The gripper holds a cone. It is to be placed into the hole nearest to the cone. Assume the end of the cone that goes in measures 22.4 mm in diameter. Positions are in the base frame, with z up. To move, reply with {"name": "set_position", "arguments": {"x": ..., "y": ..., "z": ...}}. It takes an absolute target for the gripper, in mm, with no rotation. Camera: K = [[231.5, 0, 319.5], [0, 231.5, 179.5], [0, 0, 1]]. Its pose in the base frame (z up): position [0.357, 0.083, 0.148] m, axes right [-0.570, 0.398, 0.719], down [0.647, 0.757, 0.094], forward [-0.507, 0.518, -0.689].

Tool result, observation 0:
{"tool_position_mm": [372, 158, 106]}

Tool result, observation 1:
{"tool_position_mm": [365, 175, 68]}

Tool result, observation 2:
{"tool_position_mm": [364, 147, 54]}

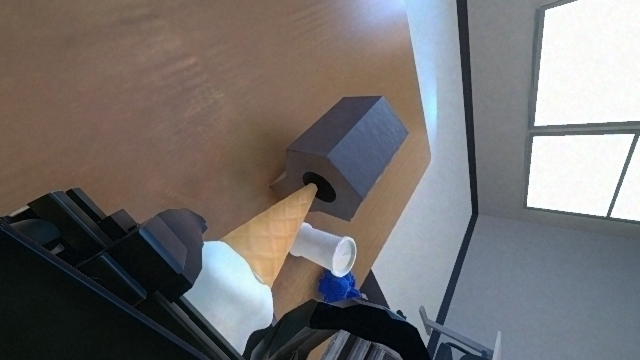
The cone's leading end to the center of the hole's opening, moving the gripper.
{"name": "set_position", "arguments": {"x": 360, "y": 152, "z": 51}}
